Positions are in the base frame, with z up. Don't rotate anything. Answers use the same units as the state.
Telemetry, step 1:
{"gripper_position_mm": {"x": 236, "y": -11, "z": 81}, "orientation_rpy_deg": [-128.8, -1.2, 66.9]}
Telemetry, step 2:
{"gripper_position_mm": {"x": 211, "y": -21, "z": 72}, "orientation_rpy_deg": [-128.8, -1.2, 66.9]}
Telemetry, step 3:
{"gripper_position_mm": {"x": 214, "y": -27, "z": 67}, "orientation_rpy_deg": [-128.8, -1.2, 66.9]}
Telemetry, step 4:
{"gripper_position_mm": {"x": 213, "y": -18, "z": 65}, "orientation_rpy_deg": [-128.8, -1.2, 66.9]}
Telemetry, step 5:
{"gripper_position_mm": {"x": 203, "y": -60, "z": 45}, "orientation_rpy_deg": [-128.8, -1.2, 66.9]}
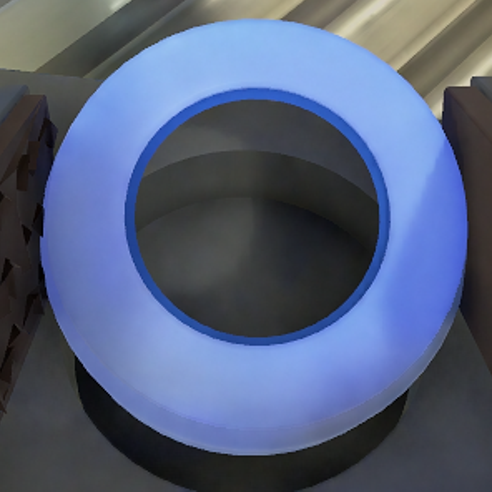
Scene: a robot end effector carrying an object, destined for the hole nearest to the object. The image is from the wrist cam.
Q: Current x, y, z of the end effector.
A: {"x": 203, "y": -60, "z": 45}
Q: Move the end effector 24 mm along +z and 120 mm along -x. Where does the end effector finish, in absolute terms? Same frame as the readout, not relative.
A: {"x": 83, "y": -60, "z": 69}
